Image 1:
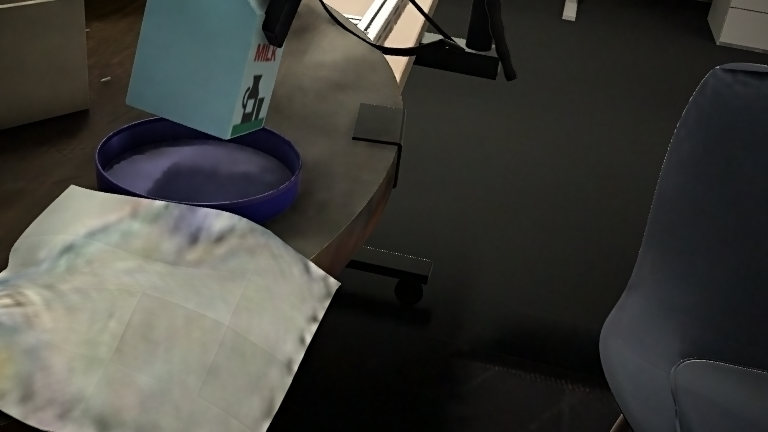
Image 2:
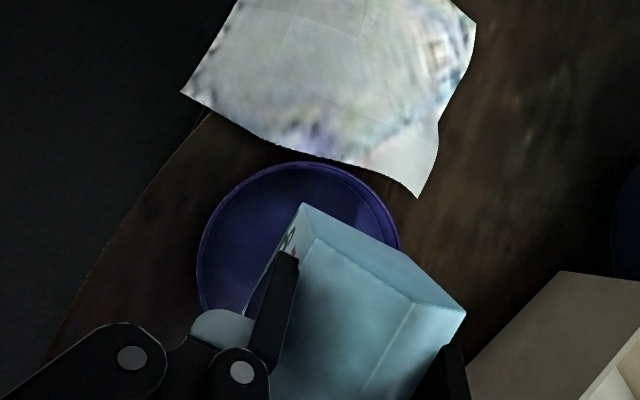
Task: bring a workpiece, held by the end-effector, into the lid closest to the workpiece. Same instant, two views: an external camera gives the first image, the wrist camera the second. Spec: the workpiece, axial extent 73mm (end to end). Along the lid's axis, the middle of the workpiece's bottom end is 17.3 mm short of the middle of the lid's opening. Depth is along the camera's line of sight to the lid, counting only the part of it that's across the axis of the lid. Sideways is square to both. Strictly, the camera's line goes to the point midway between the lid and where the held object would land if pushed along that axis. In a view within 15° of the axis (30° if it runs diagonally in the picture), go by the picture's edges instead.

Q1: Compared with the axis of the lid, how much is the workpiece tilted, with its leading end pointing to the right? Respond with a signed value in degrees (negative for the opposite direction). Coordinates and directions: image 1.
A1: -14
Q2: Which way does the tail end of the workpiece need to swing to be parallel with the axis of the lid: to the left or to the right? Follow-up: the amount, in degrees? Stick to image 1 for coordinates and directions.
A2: left, 14 degrees
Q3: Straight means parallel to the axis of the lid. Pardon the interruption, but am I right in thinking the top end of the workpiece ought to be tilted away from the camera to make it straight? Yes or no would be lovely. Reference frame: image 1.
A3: No
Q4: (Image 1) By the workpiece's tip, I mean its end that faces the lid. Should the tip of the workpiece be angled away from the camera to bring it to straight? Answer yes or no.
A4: yes
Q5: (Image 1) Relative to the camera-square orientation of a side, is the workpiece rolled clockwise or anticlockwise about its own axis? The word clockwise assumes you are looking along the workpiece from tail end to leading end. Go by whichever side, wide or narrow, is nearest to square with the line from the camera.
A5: clockwise
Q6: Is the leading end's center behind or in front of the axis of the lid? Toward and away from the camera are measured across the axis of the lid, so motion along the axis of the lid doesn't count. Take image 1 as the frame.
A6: behind
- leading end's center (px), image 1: (197, 117)
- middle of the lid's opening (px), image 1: (200, 155)
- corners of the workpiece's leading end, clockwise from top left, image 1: (124, 104), (170, 95), (262, 128), (227, 141)
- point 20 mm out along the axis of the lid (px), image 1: (201, 115)
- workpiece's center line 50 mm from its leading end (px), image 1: (226, 10)
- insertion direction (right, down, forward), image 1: [-0.12, 0.87, 0.49]
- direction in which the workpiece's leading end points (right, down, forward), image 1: [-0.31, 0.92, 0.25]
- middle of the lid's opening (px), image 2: (308, 267)
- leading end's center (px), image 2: (325, 283)
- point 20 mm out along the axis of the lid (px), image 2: (323, 273)
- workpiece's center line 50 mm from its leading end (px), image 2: (341, 342)
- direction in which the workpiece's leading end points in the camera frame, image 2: [-0.08, -0.15, 0.99]
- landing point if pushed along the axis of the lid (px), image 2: (311, 277)
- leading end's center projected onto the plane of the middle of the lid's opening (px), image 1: (196, 151)
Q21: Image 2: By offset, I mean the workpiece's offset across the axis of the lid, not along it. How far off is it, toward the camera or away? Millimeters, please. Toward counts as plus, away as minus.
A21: -3 mm
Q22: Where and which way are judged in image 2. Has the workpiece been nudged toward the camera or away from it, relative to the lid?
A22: Away from it
